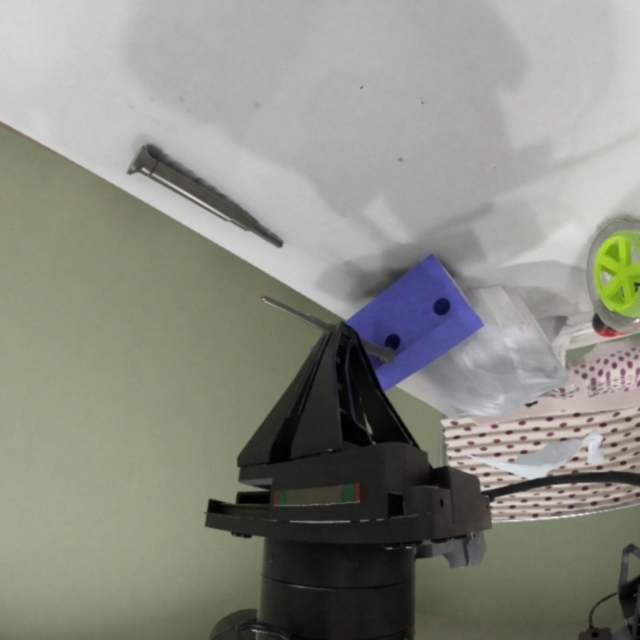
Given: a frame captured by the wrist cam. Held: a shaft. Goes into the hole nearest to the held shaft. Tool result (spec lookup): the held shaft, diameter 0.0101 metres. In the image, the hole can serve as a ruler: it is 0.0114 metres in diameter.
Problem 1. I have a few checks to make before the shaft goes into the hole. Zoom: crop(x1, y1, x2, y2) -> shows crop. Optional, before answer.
crop(340, 300, 440, 400)
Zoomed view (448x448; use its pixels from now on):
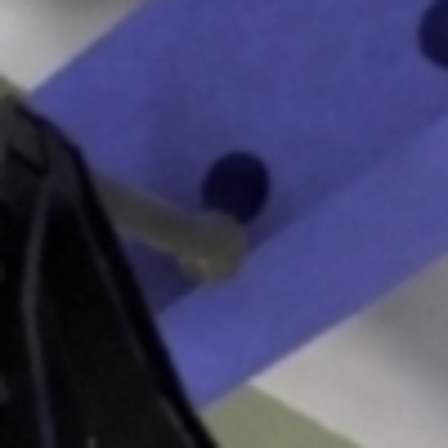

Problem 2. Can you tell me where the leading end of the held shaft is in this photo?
(217, 250)

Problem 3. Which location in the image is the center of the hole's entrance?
(235, 189)

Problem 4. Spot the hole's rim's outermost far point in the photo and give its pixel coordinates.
(204, 176)

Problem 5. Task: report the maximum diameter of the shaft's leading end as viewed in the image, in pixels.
72

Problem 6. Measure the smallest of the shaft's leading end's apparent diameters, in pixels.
59

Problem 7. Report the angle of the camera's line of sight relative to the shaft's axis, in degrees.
34

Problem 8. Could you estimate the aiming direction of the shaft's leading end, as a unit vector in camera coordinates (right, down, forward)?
[0.67, 0.32, 0.67]

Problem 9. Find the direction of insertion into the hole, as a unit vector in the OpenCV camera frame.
[0.67, 0.30, 0.69]

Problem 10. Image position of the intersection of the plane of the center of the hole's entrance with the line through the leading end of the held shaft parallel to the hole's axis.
(221, 252)

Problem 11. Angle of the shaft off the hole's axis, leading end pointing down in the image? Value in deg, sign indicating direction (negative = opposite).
1

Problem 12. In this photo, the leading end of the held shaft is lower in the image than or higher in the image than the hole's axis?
Lower
